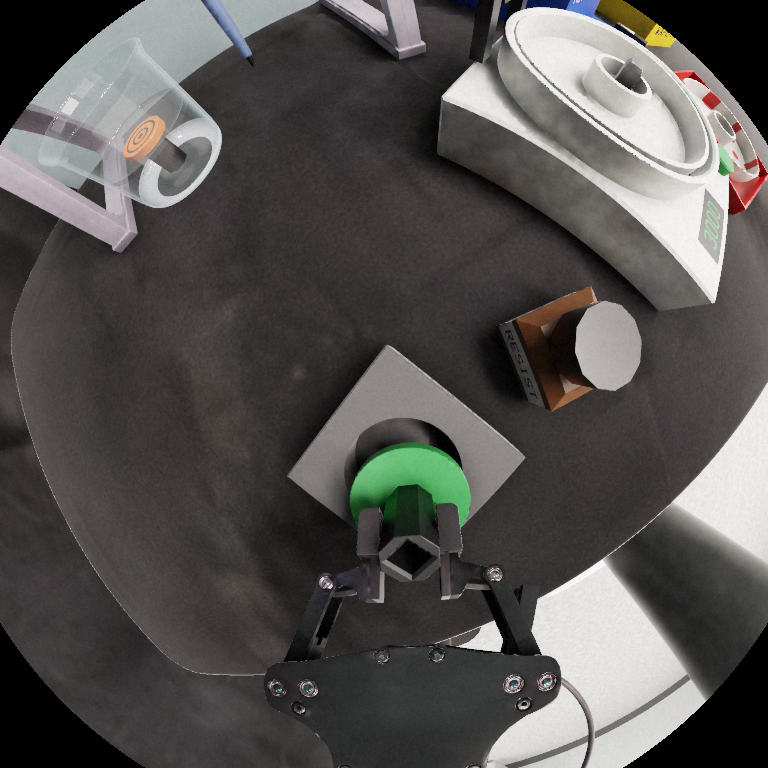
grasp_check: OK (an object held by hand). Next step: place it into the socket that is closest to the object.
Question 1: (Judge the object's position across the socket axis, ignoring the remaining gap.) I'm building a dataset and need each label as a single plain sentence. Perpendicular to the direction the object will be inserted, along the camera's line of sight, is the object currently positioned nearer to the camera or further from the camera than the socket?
It is positioned further from the camera.
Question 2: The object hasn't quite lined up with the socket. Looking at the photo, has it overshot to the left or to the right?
It has overshot to the right.
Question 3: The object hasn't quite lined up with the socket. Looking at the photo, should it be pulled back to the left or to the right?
It should be pulled back to the left.
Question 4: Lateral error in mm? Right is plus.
4.0 mm
